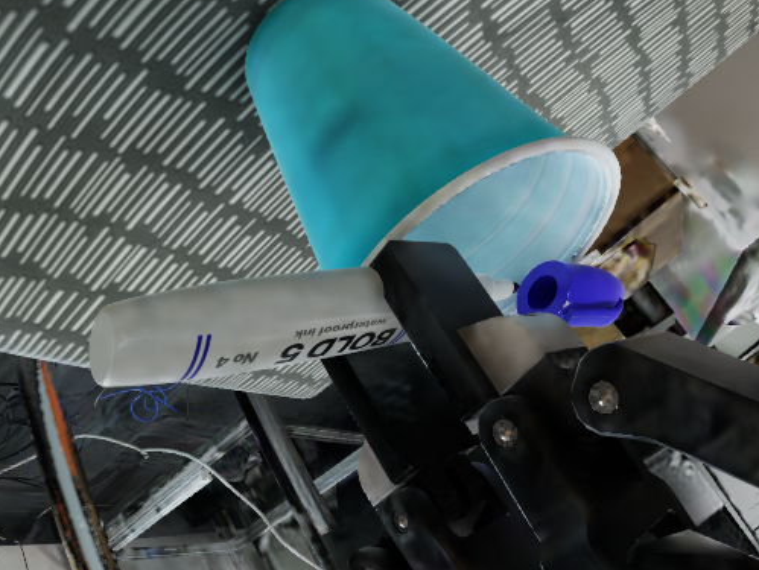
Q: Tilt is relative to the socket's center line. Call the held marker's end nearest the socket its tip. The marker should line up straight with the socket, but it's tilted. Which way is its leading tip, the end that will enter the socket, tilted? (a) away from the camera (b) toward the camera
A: a

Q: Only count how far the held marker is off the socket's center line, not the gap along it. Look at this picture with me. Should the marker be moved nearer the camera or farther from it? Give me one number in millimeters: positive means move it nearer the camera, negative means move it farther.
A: +1.9 mm

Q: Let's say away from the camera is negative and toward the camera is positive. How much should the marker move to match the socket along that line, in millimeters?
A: +1.9 mm

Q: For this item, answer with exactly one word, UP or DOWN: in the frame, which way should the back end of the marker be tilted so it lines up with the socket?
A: UP

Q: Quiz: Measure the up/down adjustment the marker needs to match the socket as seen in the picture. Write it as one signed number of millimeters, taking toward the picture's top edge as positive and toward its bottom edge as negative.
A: -1.6 mm

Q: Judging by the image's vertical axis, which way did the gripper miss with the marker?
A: Up

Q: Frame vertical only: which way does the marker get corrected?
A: Toward the bottom
